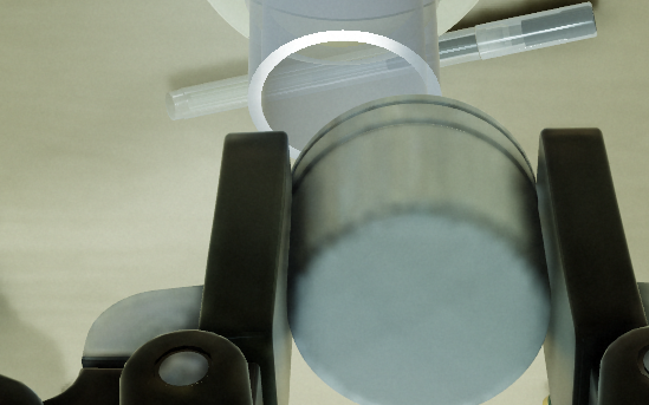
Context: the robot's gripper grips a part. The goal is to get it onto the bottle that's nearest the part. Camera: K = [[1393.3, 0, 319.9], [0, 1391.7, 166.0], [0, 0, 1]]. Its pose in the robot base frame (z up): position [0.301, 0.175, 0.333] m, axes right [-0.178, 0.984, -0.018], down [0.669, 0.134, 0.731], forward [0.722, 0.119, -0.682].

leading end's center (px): (409, 203)

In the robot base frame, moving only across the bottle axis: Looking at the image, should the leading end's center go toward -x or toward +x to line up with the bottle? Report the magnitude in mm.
-x, 4.4 mm
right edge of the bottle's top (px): (444, 102)

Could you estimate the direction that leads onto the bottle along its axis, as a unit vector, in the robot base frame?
[0.00, 0.00, -1.00]
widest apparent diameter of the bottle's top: 195 px
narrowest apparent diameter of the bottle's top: 139 px

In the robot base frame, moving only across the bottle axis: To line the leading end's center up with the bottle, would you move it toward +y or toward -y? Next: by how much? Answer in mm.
-y, 9.1 mm
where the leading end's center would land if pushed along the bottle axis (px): (407, 137)

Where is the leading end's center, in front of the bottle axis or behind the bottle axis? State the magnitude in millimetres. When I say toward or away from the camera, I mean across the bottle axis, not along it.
behind, 6.3 mm

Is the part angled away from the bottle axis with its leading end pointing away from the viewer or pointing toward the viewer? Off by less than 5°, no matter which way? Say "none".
away

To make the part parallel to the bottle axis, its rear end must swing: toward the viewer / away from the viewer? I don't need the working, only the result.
away
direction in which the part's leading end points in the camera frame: [0.04, -0.49, 0.87]
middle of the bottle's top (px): (345, 104)
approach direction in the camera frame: [0.02, -0.73, 0.68]
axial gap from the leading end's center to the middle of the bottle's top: 11.5 mm
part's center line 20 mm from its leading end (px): (413, 294)
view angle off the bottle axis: 44°
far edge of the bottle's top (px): (348, 170)

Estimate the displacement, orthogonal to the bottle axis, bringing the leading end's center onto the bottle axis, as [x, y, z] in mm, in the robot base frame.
[-4.4, -9.1, 0.0]
